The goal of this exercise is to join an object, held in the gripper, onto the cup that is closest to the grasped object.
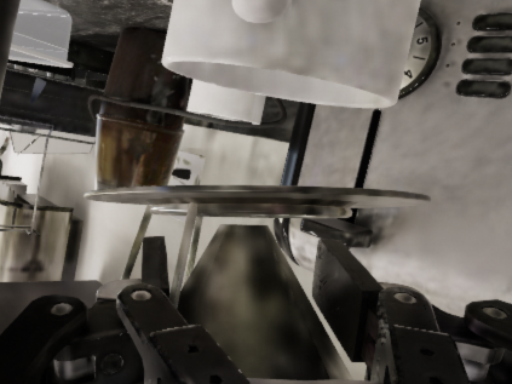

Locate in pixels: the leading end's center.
[247, 197]
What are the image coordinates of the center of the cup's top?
[273, 86]
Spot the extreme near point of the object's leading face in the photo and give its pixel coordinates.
[242, 184]
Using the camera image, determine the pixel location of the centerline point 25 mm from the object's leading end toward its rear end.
[247, 279]
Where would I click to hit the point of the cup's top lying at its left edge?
[162, 67]
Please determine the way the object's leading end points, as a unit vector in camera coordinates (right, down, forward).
[0.02, -1.00, 0.07]
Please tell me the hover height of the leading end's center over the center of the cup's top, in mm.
37
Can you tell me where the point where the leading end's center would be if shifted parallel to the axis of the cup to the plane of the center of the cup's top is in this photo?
[273, 78]
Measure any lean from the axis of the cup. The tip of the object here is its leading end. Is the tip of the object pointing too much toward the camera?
No
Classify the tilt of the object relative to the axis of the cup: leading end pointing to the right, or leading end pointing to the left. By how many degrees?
11.5° left
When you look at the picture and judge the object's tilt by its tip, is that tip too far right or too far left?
The tip is too far left.
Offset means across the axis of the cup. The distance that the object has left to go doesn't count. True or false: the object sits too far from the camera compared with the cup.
False
